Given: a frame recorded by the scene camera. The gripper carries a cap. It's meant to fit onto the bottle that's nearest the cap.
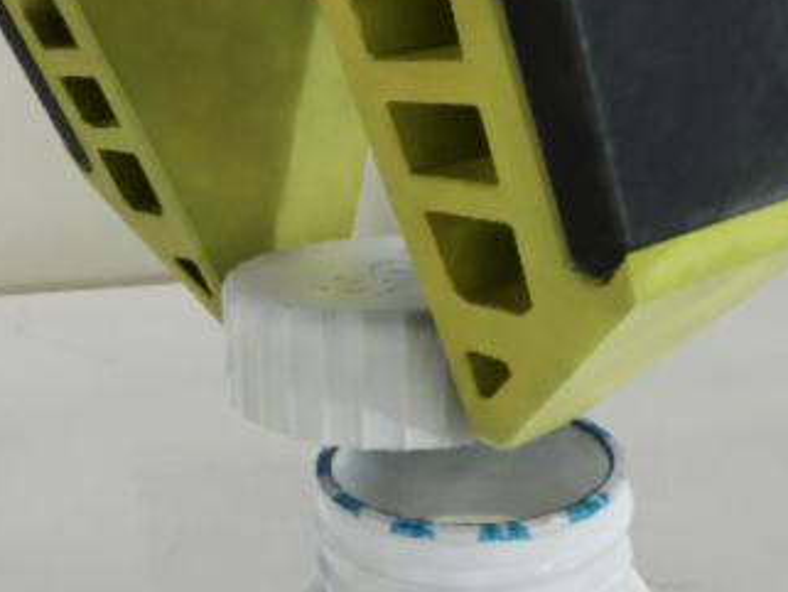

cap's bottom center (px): (394, 386)
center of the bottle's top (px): (467, 454)
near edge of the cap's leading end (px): (392, 452)
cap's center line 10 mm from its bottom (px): (393, 309)
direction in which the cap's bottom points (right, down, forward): [0.04, 0.95, 0.30]
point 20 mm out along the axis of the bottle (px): (462, 288)
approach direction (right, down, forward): [0.08, 0.94, 0.34]
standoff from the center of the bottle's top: 4.2 mm
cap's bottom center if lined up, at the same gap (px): (466, 421)
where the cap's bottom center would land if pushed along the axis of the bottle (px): (396, 417)
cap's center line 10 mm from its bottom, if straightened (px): (390, 311)
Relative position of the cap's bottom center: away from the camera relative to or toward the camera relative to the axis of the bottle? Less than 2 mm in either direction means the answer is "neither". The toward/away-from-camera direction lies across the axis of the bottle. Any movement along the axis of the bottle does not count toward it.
away
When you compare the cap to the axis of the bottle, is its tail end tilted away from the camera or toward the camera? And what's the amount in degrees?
3 deg away
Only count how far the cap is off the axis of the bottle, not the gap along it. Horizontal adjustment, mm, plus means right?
8.3 mm
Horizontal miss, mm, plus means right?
-8.3 mm
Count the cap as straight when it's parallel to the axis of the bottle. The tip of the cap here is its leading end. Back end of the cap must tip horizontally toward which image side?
Left
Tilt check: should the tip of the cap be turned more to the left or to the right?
right
